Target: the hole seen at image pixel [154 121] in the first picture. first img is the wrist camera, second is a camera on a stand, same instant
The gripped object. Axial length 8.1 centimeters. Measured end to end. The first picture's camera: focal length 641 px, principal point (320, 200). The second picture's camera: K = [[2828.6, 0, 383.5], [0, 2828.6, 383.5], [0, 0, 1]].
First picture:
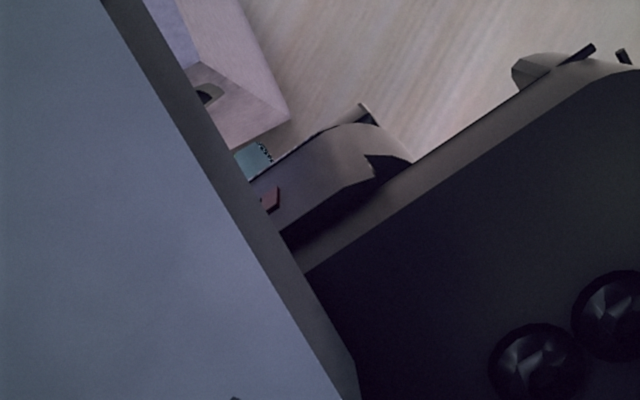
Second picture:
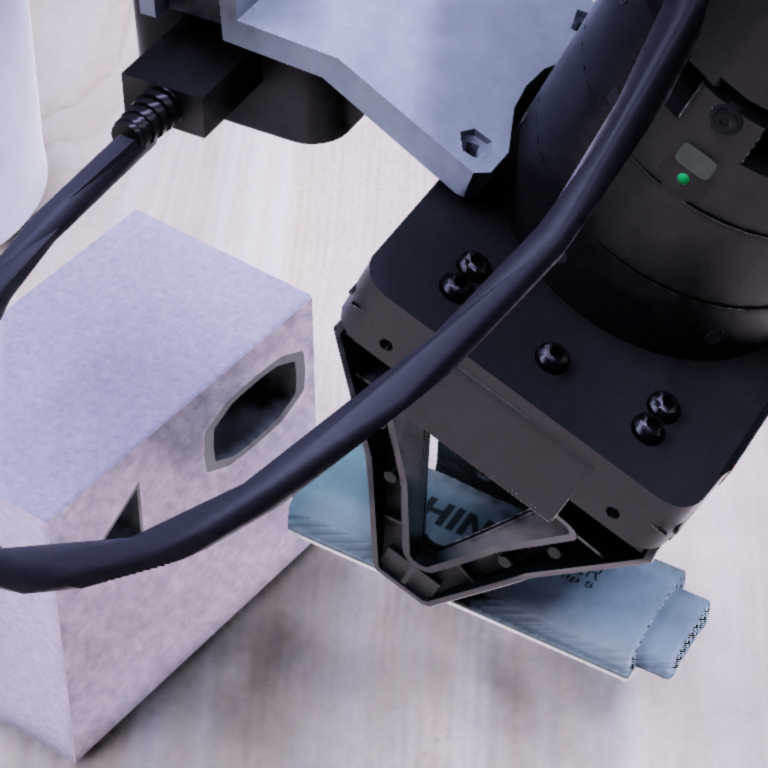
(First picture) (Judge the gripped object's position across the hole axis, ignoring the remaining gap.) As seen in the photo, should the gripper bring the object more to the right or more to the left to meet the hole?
It should bring it more to the left.
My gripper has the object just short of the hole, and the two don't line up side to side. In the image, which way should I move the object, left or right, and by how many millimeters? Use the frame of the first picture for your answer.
Left, 8 mm
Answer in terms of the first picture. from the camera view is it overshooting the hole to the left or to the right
to the right
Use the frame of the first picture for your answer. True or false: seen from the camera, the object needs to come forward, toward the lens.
True
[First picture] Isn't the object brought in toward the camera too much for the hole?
No
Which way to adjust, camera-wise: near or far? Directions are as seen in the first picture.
Near.
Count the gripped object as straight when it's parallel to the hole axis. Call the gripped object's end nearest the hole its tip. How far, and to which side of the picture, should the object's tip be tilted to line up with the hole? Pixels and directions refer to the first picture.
9° to the right
